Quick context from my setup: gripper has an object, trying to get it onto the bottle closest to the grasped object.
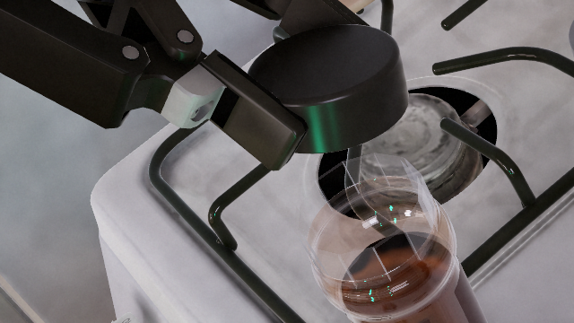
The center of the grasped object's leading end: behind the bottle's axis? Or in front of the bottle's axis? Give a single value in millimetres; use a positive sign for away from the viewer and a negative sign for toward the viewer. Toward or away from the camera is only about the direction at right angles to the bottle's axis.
25.3

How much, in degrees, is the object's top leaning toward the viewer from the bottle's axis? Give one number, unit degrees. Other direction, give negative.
-5

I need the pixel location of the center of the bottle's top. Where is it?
[356, 203]

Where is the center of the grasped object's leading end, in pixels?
[332, 110]

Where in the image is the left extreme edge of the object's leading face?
[259, 133]

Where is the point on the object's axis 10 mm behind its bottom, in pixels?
[326, 84]

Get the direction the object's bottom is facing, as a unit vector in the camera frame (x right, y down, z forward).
[0.22, 0.81, 0.54]

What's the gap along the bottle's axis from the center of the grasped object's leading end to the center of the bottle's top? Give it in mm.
17.9 mm

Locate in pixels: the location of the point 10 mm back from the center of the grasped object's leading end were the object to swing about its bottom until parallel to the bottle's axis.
[321, 87]

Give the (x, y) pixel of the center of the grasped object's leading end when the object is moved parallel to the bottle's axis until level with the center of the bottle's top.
[352, 148]
